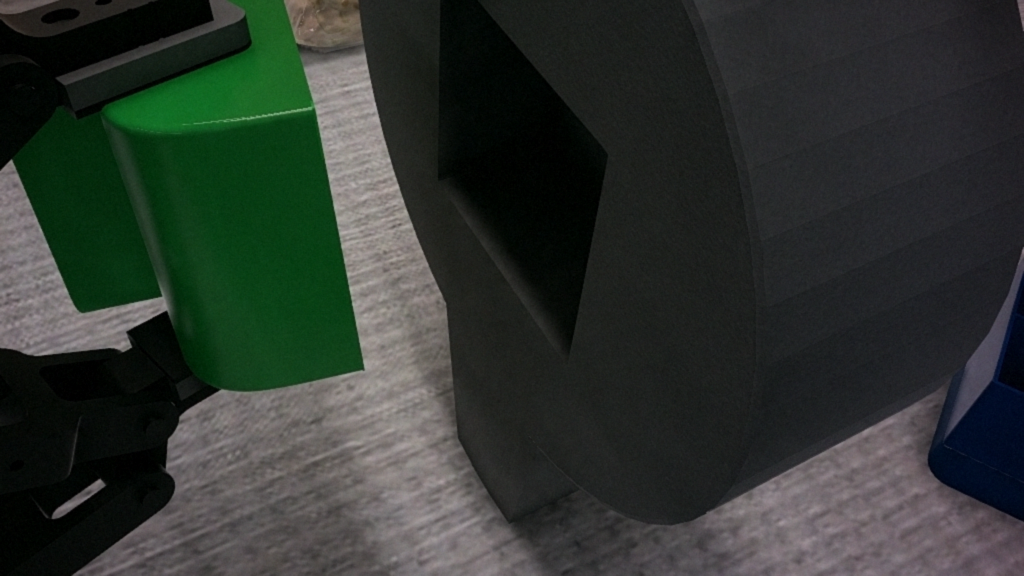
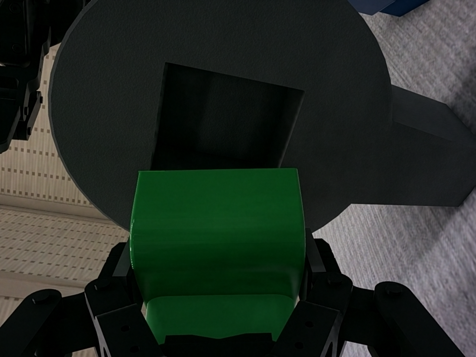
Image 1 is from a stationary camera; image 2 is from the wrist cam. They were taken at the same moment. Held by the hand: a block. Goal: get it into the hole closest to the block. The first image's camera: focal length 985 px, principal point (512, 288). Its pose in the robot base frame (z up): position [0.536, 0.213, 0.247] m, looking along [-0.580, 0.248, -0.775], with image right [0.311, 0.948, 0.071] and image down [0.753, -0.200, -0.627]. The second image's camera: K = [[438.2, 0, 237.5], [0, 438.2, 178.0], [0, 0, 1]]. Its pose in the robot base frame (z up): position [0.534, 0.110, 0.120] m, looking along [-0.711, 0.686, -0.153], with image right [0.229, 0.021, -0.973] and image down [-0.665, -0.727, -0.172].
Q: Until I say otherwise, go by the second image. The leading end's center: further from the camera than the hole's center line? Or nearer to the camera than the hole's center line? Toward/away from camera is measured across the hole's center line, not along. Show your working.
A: The second image: leading end at (220, 216), hole at (222, 138)
The first image: leading end at (320, 169), hole at (506, 170)
Let g be the gap along the axis, d the offset away from the second image's camera, and s the offset to the right in the second image
s ≈ -0.6 mm
In the second image it looks 35.3 mm out along the axis: 0.51 g + 0.86 d = 35.3
In the first image it looks 38.1 mm out along the axis: 0.92 g + 0.31 d + 0.24 s = 38.1
Solving: g = 34.7 mm, d = 20.5 mm
Answer: Further

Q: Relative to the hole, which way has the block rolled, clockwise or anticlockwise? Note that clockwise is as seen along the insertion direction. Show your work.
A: Across its leading end, its midline runs from (149, 218) to (290, 215)
Matched to the hole, that would run from (148, 208) to (287, 225)
So it's rolled about 13° anticlockwise
Answer: Anticlockwise

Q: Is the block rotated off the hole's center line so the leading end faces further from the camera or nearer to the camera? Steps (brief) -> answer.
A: If it were straight, the block would be seen about 41° from end-on
It's seen about 54° from end-on
Its tail end leans 54 - 41 = 13° further from the camera, so its leading end points nearer to the camera
Answer: Nearer
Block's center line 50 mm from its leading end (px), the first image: (78, 215)
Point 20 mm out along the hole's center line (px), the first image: (422, 198)
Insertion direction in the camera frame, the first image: [0.87, -0.34, 0.35]
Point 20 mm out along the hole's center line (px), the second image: (222, 160)
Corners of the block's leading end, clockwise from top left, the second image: (137, 170), (297, 167), (285, 253), (159, 255)
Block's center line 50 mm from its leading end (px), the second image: (219, 325)
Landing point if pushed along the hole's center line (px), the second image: (220, 172)
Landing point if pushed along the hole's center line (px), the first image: (462, 124)
